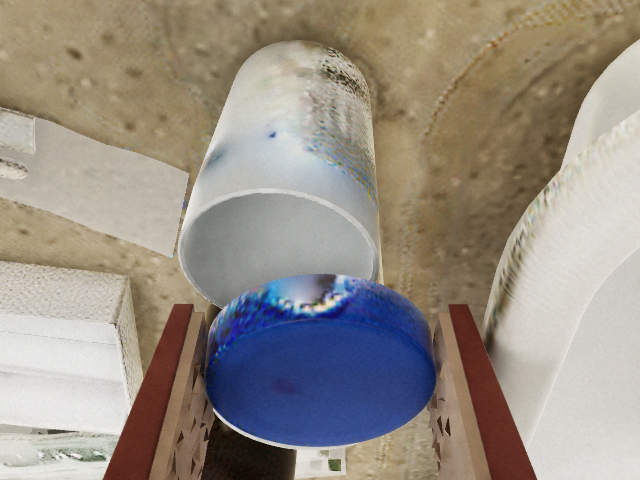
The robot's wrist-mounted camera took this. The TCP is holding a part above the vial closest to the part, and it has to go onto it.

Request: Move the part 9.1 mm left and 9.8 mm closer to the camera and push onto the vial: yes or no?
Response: No. Tilt the part's rear end 5° left, pivoting on its leading end. Then make that move, and push it straight on.

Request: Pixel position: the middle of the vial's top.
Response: (277, 265)

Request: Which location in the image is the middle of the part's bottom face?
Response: (319, 346)

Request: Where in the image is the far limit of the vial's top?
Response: (273, 326)

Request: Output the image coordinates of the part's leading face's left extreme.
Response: (207, 342)

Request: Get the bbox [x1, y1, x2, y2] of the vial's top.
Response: [178, 189, 380, 327]

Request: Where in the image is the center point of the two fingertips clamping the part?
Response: (320, 359)

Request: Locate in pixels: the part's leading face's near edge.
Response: (330, 272)

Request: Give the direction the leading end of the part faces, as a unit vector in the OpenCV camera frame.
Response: [-0.02, -0.71, 0.70]

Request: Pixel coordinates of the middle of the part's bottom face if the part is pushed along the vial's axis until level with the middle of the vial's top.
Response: (323, 304)
